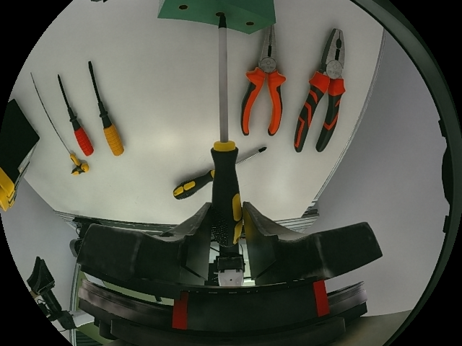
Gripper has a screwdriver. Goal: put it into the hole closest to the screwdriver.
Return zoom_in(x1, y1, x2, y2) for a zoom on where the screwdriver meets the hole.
zoom_in(170, 0, 270, 100)
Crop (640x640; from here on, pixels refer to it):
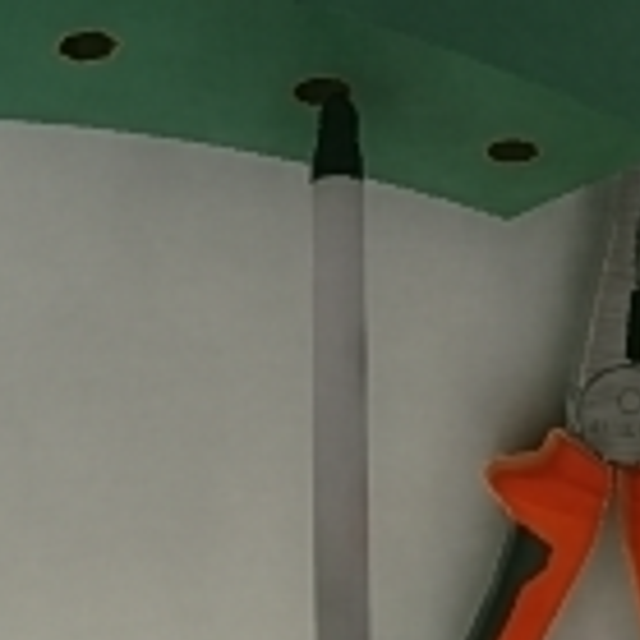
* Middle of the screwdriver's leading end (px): [337, 93]
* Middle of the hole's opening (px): [322, 91]
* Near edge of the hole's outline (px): [321, 78]
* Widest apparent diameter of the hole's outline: 58 px
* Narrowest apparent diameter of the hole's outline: 27 px
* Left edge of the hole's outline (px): [293, 92]
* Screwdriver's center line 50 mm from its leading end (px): [340, 456]
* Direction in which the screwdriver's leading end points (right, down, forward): [-0.01, -0.92, -0.39]
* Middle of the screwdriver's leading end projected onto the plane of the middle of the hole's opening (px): [336, 75]
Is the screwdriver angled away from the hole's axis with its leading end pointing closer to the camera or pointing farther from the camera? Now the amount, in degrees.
Closer, 0.6 degrees
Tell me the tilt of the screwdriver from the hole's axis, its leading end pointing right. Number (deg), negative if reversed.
0.3
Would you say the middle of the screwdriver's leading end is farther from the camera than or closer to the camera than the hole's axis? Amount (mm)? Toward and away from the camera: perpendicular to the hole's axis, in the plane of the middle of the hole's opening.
Closer, 4 mm
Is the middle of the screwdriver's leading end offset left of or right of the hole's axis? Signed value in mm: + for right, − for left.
2
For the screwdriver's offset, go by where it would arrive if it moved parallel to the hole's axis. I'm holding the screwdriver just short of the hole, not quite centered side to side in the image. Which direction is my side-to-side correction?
Leftward.
